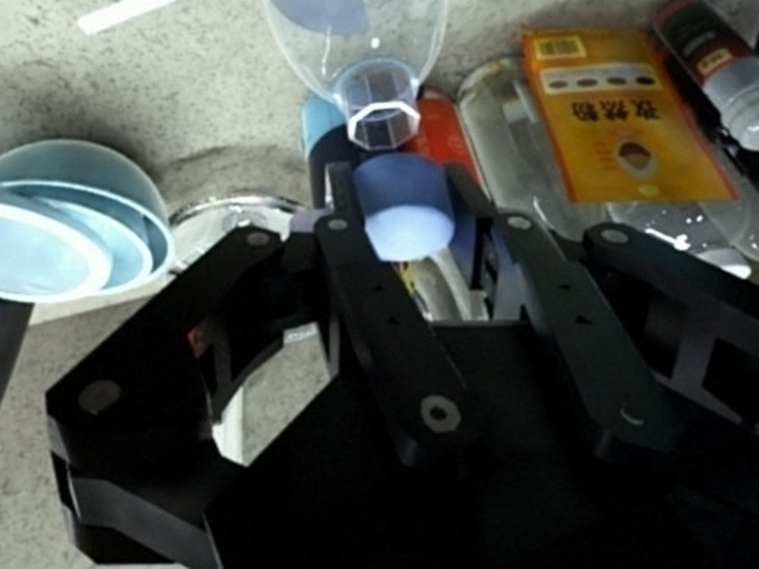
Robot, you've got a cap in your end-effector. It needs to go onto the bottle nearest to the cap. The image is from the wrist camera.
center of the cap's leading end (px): [395, 184]
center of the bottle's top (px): [383, 127]
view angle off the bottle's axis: 50°
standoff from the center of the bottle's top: 0.0223 m
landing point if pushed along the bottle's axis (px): [383, 130]

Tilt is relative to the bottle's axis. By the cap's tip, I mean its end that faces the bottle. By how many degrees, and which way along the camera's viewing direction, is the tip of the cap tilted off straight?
4° away from the camera

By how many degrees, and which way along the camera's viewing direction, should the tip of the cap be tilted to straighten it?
4° toward the camera

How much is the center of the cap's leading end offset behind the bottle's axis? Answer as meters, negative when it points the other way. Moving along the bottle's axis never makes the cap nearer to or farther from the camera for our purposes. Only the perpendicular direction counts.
0.0016
